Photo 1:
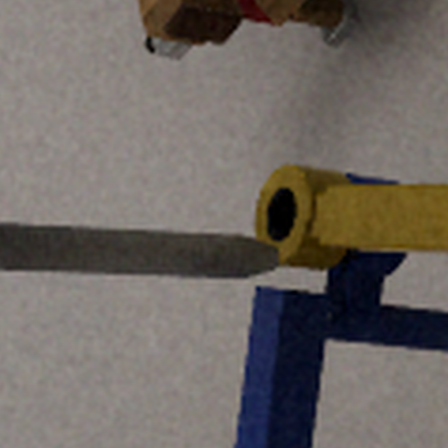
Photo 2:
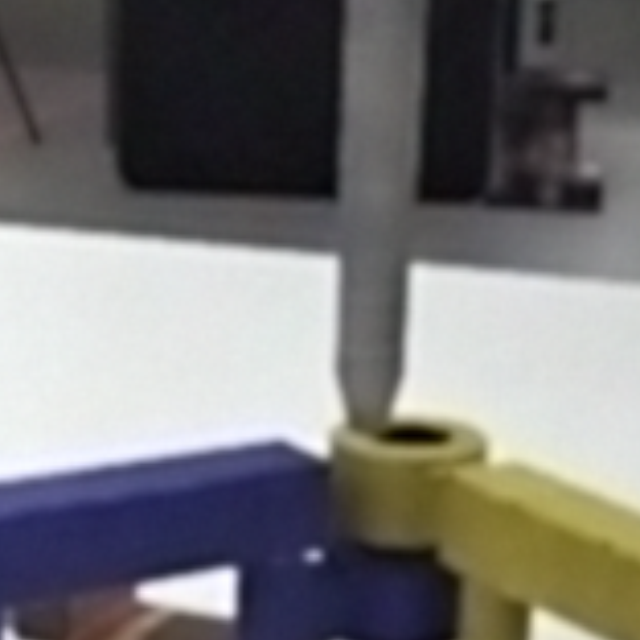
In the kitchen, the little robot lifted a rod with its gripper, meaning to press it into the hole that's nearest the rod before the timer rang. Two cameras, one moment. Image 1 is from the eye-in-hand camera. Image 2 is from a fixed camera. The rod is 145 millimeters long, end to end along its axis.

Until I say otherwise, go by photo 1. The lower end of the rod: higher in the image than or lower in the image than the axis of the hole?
lower
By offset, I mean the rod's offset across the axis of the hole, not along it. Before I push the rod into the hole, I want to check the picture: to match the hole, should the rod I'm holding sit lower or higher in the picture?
higher
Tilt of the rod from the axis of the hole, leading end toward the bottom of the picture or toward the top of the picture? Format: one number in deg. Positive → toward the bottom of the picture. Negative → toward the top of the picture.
-3
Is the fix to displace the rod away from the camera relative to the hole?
Yes
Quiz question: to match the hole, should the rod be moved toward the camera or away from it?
Away from it
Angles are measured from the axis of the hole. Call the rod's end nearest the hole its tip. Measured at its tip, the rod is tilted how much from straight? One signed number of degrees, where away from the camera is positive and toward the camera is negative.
+5°
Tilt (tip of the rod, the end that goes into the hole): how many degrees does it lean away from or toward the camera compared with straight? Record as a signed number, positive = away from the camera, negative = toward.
5°
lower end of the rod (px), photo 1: (272, 258)
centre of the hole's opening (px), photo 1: (280, 214)
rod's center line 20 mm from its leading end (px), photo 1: (151, 253)
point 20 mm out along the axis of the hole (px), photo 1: (154, 198)
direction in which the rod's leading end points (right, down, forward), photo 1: [0.88, -0.03, 0.47]
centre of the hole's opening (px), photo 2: (409, 434)
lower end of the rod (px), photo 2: (367, 428)
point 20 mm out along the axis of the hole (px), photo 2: (420, 204)
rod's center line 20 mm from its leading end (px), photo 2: (377, 197)
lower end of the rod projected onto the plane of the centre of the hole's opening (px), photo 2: (366, 450)
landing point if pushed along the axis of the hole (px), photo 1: (284, 259)
